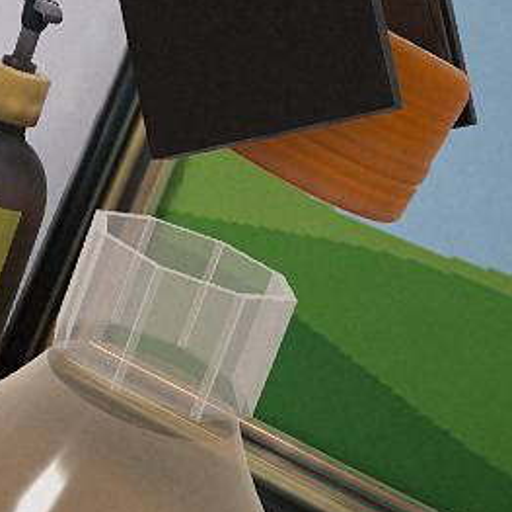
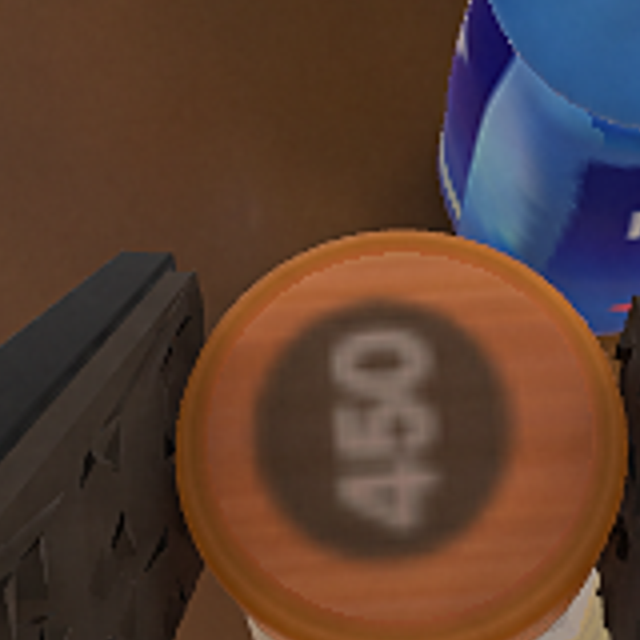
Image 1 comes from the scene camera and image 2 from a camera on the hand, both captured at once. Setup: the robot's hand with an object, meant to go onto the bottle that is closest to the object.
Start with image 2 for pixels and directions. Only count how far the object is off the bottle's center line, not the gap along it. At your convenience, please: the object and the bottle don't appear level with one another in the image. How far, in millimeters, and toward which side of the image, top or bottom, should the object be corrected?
Toward the bottom, 3.9 mm
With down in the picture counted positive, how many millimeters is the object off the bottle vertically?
-3.9 mm
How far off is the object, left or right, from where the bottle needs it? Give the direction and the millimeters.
5.5 mm left
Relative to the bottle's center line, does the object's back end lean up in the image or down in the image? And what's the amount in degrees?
up, 9.1°
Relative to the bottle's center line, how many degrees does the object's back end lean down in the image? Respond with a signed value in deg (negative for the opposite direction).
-9.1
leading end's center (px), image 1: [278, 153]
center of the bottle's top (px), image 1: [193, 253]
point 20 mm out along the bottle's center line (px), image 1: [252, 96]
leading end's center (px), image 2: [408, 491]
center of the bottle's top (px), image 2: [470, 542]
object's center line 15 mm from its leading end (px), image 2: [402, 442]
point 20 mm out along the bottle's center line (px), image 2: [476, 536]
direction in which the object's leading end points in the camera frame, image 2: [0.00, 0.31, 0.95]
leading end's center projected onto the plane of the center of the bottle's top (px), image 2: [413, 501]
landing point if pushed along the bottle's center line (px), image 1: [236, 262]
